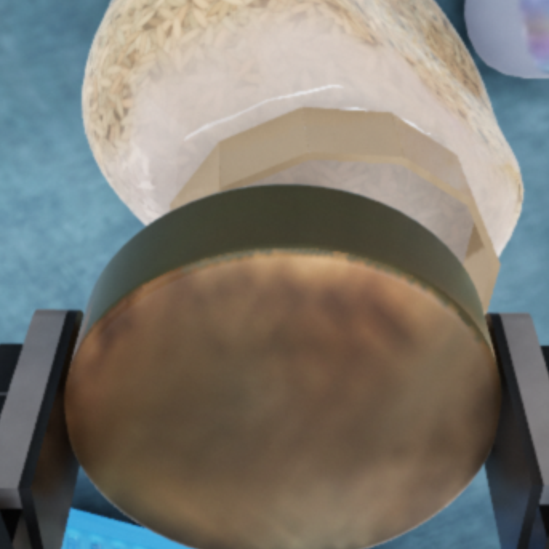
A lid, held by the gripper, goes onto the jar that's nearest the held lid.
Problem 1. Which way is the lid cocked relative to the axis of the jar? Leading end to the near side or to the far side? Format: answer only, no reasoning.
Far side
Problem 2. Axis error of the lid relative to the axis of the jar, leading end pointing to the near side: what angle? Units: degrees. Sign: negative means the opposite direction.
-3
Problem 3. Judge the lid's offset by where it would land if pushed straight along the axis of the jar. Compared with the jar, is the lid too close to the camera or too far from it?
Too far
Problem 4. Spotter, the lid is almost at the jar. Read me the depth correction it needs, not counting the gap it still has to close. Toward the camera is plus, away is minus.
+0.6 mm
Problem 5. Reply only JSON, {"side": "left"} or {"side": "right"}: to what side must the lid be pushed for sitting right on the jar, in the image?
{"side": "right"}
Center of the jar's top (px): [333, 293]
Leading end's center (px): [286, 349]
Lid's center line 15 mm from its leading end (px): [286, 415]
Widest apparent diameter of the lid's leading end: 401 px
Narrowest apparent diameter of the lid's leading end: 303 px
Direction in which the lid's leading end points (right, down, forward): [-0.06, -0.56, 0.83]
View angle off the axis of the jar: 41 deg
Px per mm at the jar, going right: 5.7
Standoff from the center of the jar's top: 11.7 mm
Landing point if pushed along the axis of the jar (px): [282, 302]
